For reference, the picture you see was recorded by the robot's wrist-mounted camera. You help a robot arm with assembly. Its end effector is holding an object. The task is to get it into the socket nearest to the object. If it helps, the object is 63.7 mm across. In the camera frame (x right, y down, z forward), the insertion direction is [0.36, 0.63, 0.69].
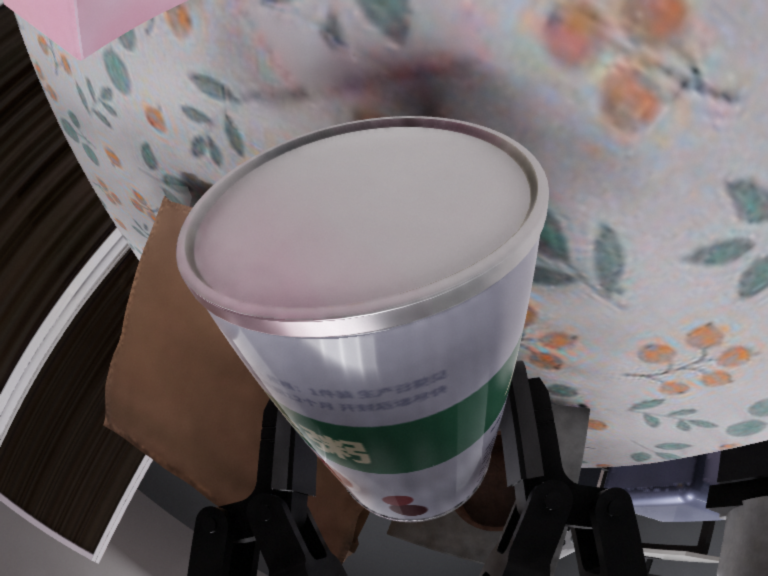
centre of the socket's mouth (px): [498, 479]
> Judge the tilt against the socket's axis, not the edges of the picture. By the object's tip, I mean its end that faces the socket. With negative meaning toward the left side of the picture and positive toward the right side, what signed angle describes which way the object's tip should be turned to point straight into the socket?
+12°
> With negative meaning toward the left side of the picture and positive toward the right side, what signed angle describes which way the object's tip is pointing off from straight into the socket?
-12°
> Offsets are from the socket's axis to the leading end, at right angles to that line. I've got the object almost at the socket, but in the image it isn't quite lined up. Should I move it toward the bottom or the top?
top
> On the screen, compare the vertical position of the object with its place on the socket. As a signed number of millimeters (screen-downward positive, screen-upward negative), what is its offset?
+5.0 mm
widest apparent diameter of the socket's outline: 98 px
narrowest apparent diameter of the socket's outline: 90 px
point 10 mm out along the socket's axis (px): [497, 477]
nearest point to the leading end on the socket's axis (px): [473, 426]
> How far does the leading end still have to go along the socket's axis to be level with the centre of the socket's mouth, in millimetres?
Unclear when looking along the axis: probably 108 to 136 mm. A side view would settle it.
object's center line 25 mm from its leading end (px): [407, 422]
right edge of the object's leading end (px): [490, 441]
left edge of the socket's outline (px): [451, 487]
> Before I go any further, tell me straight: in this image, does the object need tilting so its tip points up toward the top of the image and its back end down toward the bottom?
Yes
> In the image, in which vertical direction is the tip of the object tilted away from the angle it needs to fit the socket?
Down
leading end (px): [412, 447]
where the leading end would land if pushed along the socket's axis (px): [463, 492]
